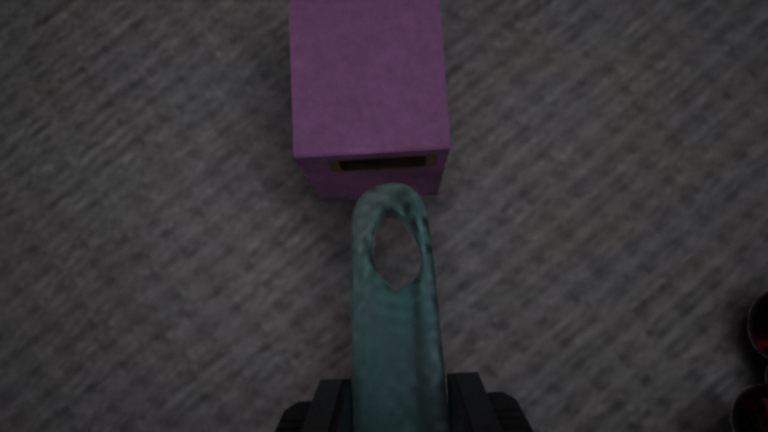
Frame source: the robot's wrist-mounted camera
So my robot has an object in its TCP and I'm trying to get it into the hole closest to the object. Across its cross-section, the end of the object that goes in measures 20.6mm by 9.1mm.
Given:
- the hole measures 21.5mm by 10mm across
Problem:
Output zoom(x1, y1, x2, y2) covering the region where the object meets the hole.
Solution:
zoom(260, 82, 610, 432)
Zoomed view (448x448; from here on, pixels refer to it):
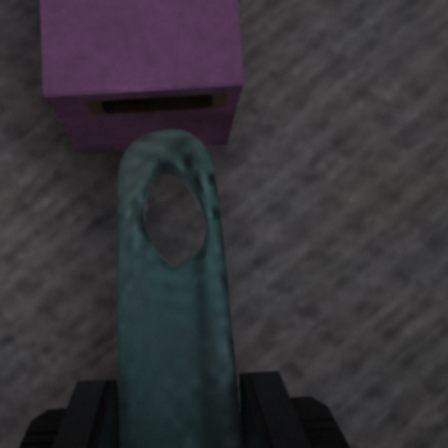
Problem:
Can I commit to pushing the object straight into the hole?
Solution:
No. Tilt the object's back end 5.4 deg further from the camera, pivoting on its leading end. Move the object 1 mm to the left and 3 mm nearer to the camera. Then push it straight in.
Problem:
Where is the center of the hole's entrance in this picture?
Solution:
(157, 104)
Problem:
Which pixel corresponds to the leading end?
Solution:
(165, 134)
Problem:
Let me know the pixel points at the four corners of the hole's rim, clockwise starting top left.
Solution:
(100, 101), (213, 94), (211, 107), (104, 113)
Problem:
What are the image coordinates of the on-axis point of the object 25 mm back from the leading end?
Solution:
(172, 260)
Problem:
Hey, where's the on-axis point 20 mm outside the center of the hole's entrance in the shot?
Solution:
(163, 206)
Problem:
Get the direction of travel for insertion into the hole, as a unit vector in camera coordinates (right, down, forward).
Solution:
[-0.05, -0.98, 0.17]
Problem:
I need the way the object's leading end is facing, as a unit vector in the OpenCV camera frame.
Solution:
[-0.05, -0.96, 0.26]
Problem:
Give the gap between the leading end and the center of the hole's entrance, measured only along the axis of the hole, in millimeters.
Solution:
5 mm
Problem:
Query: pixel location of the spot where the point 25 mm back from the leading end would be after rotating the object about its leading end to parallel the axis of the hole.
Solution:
(173, 262)
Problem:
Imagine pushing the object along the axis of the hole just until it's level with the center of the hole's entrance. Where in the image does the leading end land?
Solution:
(164, 107)
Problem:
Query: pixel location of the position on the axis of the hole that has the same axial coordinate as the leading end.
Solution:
(159, 131)
